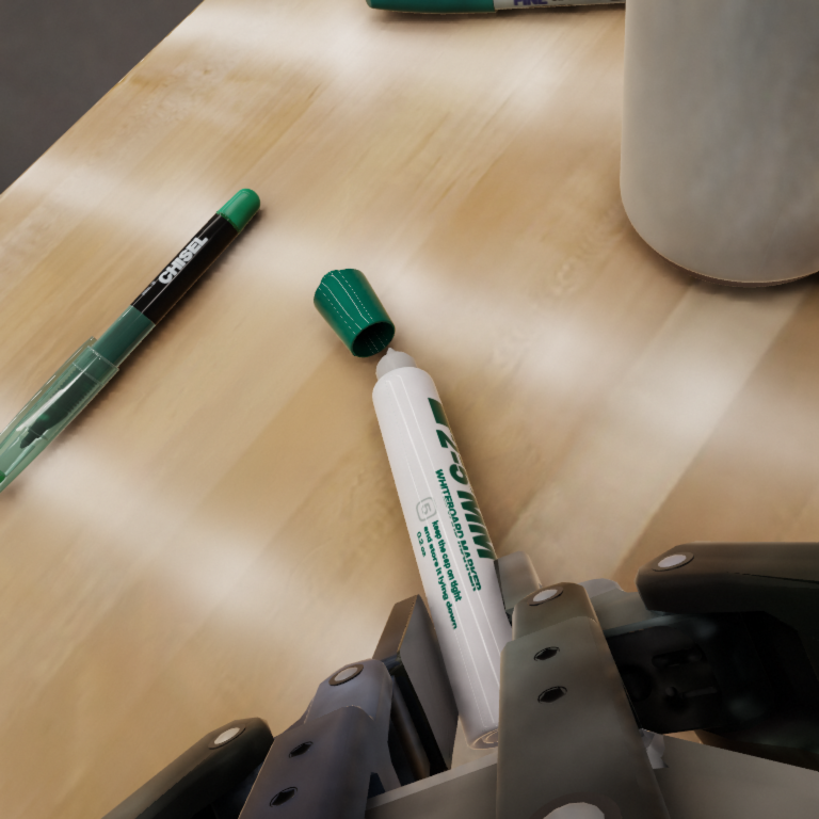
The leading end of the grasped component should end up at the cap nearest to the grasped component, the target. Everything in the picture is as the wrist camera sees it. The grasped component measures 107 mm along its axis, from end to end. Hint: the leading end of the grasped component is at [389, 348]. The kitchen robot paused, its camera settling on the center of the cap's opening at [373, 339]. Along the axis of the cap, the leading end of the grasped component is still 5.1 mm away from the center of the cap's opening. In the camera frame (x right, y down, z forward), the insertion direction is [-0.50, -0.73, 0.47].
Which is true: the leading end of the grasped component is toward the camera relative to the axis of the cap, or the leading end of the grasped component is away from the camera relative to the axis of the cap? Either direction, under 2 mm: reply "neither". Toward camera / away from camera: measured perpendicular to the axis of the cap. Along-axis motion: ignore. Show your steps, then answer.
Leading end at [389, 348], cap at [373, 339]
Gap along the axis ≈ 5.1 mm
Pushed straight in, it lands at [381, 337]
Its miss has a component of 2.5 px away from the camera
Scale that way ≈ 1.94 px/mm
Offset = 2.5 / 1.94 = 1.3 mm
Answer: neither
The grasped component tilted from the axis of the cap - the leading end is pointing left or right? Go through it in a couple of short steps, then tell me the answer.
Leading end at [389, 348]
50 mm back along its center line: [434, 490]
If it were straight, that would be at [484, 483]
The difference has a component of 44.2 px left
At about 3.99 px/mm, that's 44.2 / 3.99 = 11.1 mm
Its tail end leans asin(11.1 / 50) = 13° that way, so its leading end points right
Answer: right
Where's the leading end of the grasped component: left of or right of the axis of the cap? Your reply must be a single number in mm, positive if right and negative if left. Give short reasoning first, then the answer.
Leading end at [389, 348], cap at [373, 339]
Gap along the axis ≈ 5.1 mm
Pushed straight in, it lands at [381, 337]
Its miss has a component of 8.2 px right
Scale that way ≈ 3.4 px/mm
Offset = 8.2 / 3.4 = 2.4 mm
Answer: 2.4
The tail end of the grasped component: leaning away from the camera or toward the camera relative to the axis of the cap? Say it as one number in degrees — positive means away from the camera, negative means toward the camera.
-12
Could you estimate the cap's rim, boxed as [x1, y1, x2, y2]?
[352, 322, 393, 356]
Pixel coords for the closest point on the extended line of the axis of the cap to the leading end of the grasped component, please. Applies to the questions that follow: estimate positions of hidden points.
[381, 351]
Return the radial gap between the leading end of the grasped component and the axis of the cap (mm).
2.7 mm
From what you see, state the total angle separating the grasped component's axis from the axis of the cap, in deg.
17°
